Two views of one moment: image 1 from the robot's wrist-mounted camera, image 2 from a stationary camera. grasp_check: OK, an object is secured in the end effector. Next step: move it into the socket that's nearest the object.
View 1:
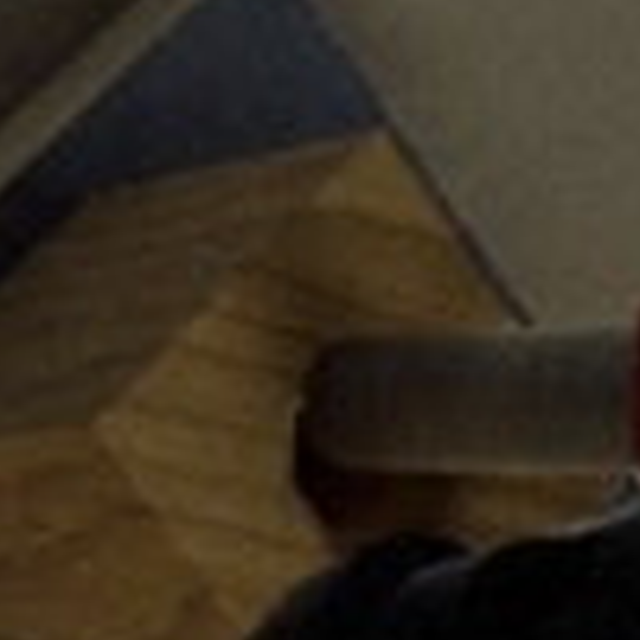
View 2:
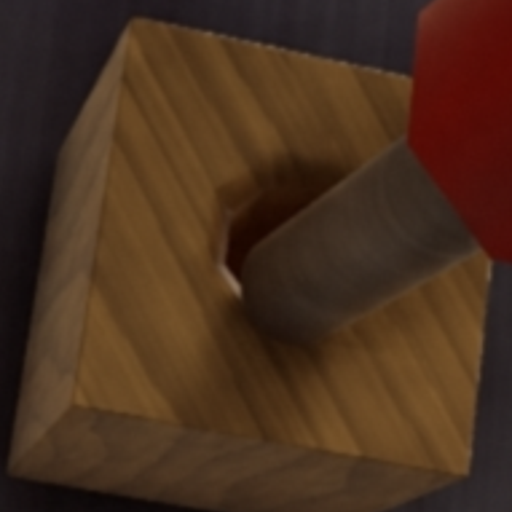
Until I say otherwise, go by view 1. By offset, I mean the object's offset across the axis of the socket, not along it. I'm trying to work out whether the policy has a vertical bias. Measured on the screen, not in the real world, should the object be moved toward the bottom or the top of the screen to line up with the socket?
Bottom
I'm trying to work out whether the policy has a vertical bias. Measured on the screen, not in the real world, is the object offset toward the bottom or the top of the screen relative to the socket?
Top
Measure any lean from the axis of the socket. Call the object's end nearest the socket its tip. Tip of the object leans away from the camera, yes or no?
Yes
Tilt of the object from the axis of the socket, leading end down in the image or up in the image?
Up
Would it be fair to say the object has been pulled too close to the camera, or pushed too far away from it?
pulled
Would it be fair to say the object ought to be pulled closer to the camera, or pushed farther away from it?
pushed
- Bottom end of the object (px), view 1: (353, 401)
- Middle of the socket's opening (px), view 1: (373, 453)
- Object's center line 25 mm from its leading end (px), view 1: (591, 398)
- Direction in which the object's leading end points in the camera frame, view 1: [-0.60, 0.06, 0.80]
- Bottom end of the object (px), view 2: (291, 290)
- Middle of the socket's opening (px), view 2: (300, 245)
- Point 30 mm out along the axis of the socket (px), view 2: (436, 118)
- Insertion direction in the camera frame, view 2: [-0.23, 0.21, 0.95]
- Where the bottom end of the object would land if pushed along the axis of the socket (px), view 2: (288, 293)
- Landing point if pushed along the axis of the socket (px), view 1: (344, 402)
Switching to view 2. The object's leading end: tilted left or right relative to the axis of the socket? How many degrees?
Left, 5.5°
